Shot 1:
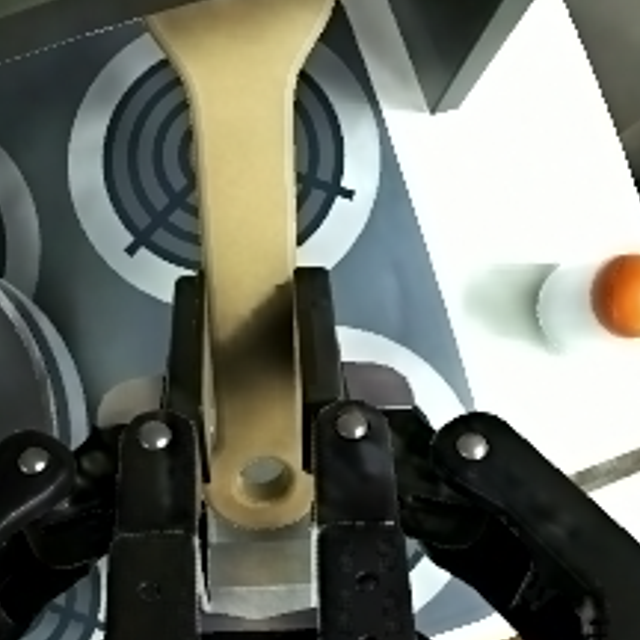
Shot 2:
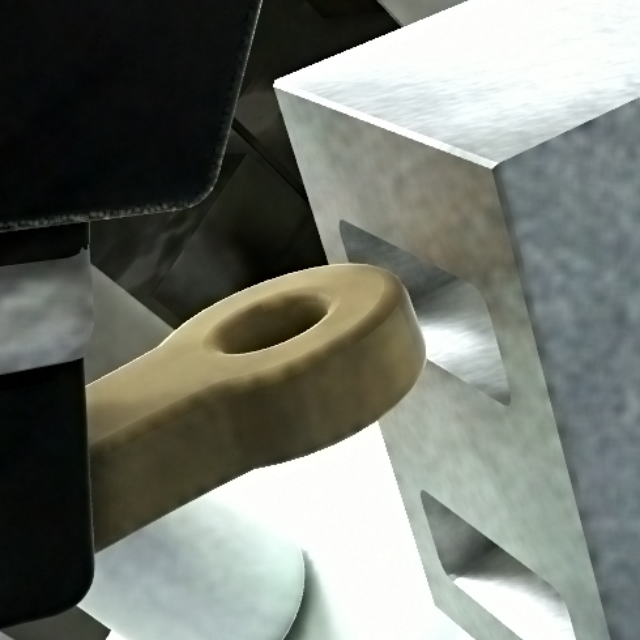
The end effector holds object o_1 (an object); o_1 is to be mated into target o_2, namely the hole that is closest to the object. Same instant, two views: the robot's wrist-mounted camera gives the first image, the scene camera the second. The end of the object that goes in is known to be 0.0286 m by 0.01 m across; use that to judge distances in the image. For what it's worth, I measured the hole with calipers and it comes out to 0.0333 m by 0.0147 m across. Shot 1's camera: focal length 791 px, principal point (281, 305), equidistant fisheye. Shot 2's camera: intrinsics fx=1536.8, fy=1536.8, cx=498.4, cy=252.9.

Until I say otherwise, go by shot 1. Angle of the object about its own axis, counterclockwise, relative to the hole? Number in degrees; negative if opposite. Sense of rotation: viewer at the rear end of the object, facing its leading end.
5
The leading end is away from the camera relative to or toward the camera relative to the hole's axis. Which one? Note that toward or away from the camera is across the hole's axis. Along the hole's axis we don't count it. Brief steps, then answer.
Shot 1: leading end at (264, 520), hole at (272, 521)
Shot 2: leading end at (400, 301), hole at (419, 307)
Let g be the gap along the axis, d the offset away from shot 1's camera, and s the offset to the right in shot 1
s ≈ -1.7 mm
In shot 1 it looks 0.4 mm out along the axis: 0.78 g + 0.63 d = 0.4
In shot 2 it looks -1.5 mm across the axis (down is positive): 0.89 d - 0.46 s = -1.5
Solving: g = 2.6 mm, d = -2.6 mm
Answer: toward
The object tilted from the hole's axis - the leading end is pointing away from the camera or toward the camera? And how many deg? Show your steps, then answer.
If it were straight, the object would be seen about 51° from end-on
It's seen about 52° from end-on
Its rear end leans 52 - 51 = 1° away from the camera, so its leading end points toward the camera
Answer: toward, 1 degree
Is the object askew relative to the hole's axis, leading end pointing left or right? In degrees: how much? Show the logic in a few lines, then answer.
Leading end at (264, 520)
50 mm back along its center line: (252, 328)
If it were straight, that would be at (255, 330)
The difference has a component of 2.3 px left
At about 4.83 px/mm, that's 2.3 / 4.83 = 0.5 mm
Its rear end leans asin(0.5 / 50) = 1° that way, so its leading end points right
Answer: right, 1 degree
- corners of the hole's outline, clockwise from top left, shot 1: (204, 505), (337, 500), (343, 537), (202, 543)
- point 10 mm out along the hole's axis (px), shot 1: (270, 489)
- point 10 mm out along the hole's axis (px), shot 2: (342, 346)
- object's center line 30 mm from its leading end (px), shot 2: (154, 432)
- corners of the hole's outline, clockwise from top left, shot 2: (334, 215), (483, 290), (515, 412), (367, 322)
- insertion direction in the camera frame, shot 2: [0.81, -0.41, 0.42]
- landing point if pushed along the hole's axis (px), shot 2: (421, 291)
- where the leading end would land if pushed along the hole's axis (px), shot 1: (265, 528)
